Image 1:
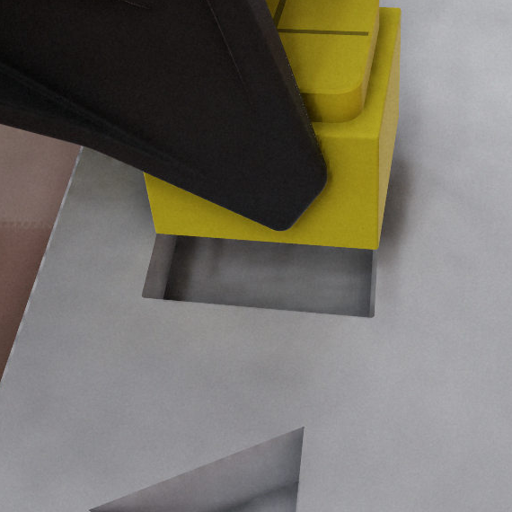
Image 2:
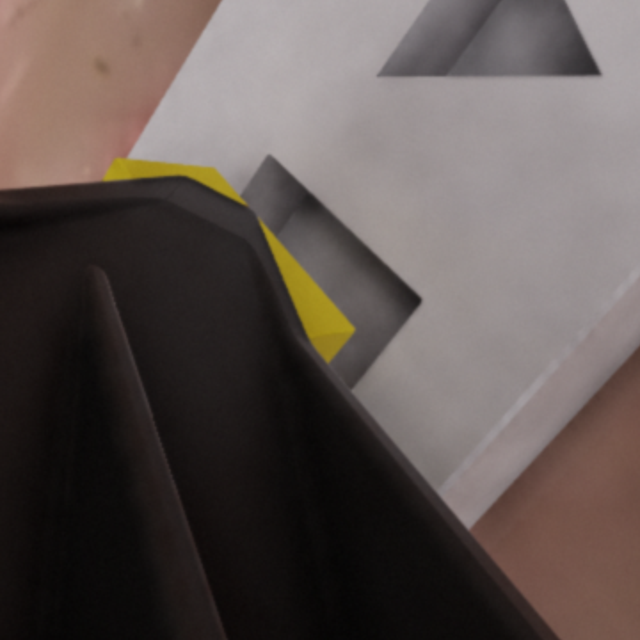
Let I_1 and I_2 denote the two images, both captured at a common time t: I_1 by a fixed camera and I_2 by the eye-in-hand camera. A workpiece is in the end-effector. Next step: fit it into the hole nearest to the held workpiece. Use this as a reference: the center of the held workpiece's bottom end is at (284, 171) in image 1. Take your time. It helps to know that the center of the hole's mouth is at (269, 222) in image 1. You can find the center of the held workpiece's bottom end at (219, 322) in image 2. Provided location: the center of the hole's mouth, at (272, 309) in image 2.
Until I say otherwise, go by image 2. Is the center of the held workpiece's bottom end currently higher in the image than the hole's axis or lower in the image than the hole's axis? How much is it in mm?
lower, 2.6 mm

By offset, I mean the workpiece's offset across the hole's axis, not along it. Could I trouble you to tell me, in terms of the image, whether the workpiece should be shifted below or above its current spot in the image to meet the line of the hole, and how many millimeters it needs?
Above, 2.6 mm

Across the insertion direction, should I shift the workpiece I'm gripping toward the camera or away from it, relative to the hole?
I should shift it toward the camera.

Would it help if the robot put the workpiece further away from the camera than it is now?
No

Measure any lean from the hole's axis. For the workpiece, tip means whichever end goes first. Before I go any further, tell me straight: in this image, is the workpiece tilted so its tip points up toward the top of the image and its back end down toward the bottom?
Yes

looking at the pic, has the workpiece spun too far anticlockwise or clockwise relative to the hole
clockwise

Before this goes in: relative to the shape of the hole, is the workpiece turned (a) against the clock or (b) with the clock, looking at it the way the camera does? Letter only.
b
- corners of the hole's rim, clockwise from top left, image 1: (179, 139), (382, 155), (374, 318), (140, 297)
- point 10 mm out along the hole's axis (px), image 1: (269, 175)
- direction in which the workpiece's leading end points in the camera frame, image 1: [0.07, 0.72, 0.69]
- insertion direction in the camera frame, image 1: [-0.01, 0.65, 0.76]
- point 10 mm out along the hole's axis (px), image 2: (226, 304)
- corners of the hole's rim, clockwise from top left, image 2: (268, 152), (423, 299), (276, 484), (159, 316)
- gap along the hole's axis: 6.5 mm
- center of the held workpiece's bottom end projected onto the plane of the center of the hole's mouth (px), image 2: (248, 325)
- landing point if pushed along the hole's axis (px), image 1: (283, 201)

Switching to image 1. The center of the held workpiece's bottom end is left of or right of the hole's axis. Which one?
right

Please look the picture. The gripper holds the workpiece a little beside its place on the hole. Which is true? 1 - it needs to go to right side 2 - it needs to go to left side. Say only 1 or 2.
2
